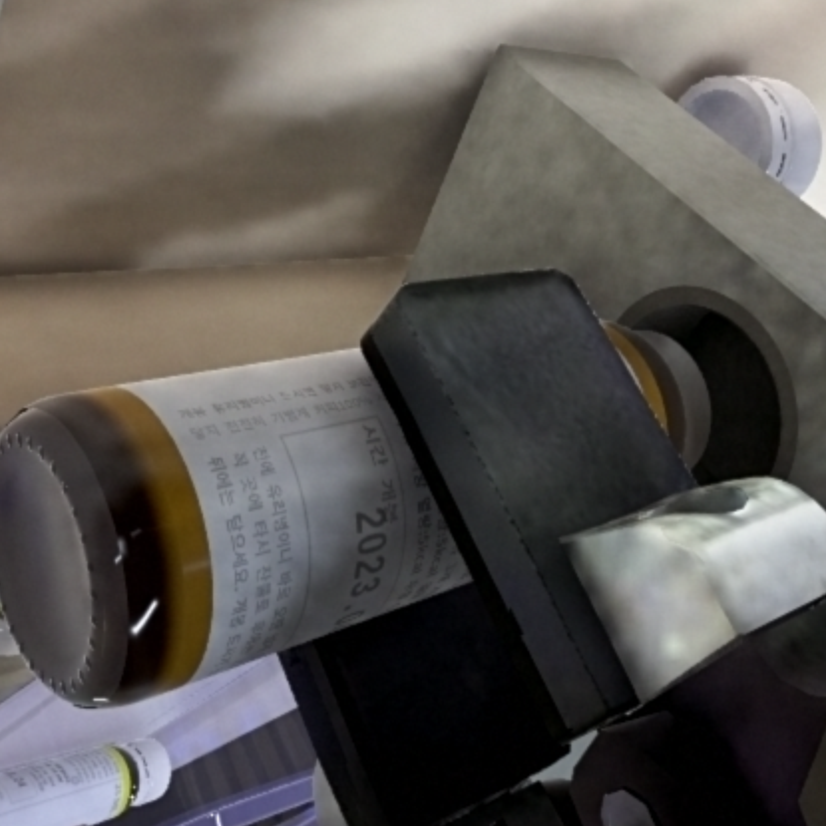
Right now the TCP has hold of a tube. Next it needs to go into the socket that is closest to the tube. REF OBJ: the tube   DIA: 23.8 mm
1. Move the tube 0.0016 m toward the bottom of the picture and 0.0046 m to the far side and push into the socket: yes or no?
No. That move goes the wrong way. Move the tube 0.0016 m toward the bottom of the picture and 0.0046 m to the near side. Then push it straight in.
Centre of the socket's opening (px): [687, 412]
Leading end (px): [647, 406]
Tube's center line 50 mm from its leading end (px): [281, 500]
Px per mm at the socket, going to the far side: 6.9
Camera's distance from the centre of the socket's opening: 13.1 cm
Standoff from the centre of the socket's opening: 0.0011 m
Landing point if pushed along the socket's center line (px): [653, 405]
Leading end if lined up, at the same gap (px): [681, 413]
